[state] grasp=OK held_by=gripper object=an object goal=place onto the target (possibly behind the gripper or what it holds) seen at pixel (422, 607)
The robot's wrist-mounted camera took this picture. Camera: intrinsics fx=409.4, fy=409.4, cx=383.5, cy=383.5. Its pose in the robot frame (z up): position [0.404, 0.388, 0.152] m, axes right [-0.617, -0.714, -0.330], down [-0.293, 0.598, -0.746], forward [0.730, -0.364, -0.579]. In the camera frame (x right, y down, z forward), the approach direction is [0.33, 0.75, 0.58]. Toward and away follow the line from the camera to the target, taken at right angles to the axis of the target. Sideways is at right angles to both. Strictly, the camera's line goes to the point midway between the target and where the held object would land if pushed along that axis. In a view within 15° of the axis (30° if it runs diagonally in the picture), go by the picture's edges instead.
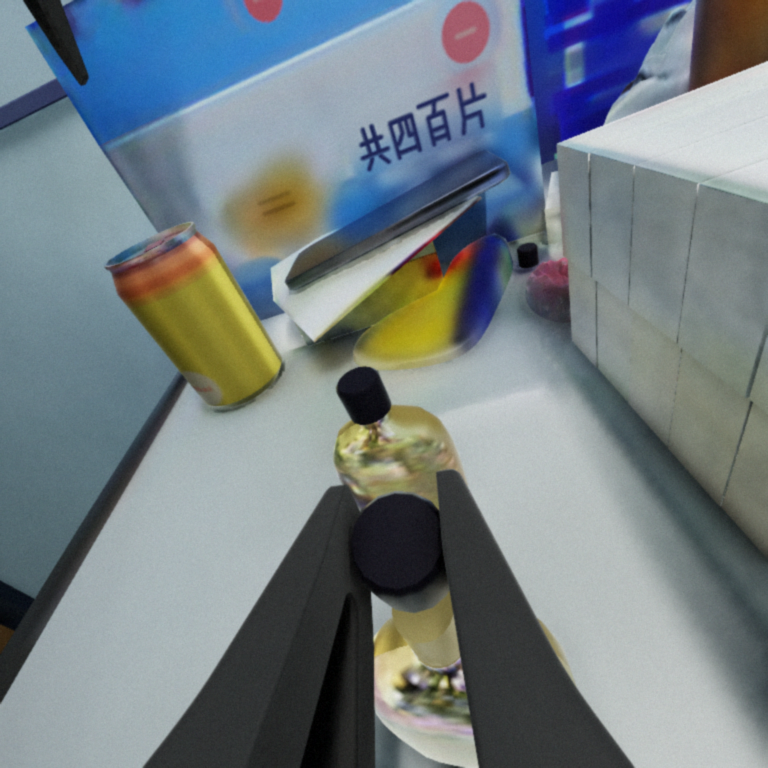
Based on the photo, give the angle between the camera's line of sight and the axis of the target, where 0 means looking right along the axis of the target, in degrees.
27
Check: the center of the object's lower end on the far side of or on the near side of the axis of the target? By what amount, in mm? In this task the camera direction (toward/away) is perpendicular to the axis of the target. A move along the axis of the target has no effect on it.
2 mm to the far side
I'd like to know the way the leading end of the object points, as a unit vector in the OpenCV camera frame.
[0.21, 0.59, 0.78]
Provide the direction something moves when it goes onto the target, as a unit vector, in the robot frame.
[0.00, 0.00, -1.00]
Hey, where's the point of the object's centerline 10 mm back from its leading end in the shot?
(401, 546)
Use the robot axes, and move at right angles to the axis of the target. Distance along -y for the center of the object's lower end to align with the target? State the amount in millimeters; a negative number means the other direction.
-3
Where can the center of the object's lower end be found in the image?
(411, 562)
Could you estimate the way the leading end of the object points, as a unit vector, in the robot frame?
[0.26, -0.08, -0.96]
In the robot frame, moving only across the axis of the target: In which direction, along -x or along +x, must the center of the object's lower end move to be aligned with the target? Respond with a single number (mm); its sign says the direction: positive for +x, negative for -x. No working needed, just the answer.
-1
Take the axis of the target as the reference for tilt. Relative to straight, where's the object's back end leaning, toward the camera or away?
It's leaning toward the camera.
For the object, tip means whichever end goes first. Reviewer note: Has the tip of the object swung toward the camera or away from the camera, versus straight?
The tip has swung 16° away from the camera.
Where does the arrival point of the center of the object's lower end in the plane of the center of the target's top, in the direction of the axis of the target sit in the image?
(427, 589)
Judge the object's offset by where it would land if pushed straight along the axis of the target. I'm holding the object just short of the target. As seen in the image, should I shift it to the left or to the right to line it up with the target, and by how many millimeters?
To the left, 2 mm
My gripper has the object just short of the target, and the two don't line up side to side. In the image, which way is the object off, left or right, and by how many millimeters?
Right, 2 mm
